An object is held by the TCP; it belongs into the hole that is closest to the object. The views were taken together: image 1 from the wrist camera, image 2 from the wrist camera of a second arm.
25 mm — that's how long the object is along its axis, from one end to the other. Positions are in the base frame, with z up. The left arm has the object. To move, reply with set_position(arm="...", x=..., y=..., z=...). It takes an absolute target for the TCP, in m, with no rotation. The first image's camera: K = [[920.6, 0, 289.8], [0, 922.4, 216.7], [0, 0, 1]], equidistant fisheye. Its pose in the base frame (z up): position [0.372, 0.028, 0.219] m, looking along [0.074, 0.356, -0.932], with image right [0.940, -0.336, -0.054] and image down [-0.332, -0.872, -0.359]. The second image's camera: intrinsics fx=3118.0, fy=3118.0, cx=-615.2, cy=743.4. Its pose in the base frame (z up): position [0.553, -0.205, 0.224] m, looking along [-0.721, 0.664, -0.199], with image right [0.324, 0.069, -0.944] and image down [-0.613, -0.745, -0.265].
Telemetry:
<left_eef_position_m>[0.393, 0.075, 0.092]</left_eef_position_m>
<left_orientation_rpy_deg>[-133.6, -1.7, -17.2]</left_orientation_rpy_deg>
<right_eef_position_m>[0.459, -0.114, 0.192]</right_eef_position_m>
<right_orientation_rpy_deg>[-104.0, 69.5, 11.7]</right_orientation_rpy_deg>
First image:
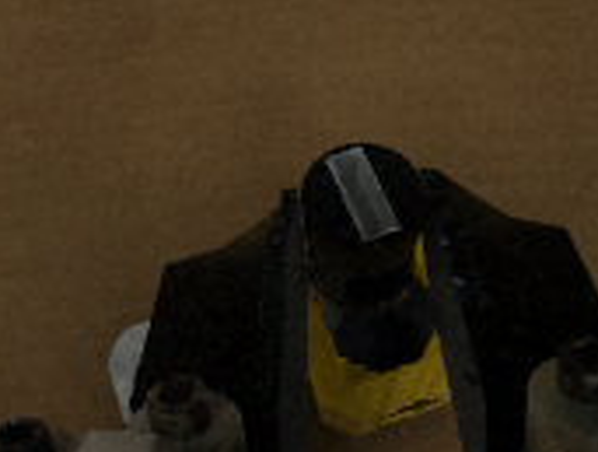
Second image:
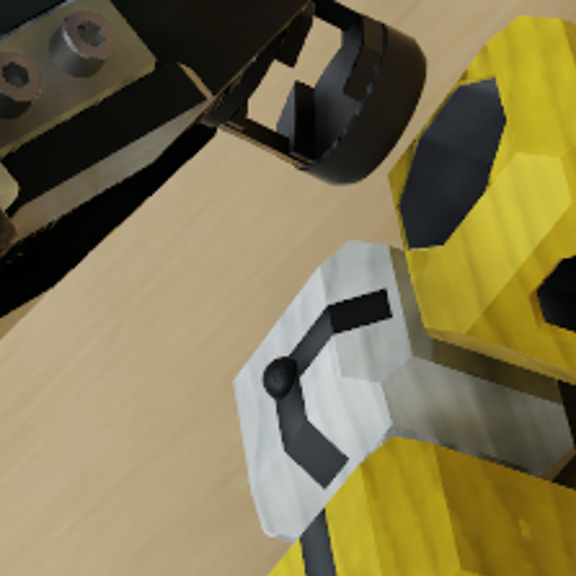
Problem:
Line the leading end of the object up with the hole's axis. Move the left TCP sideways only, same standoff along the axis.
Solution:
set_position(arm="left", x=0.394, y=0.069, z=0.092)
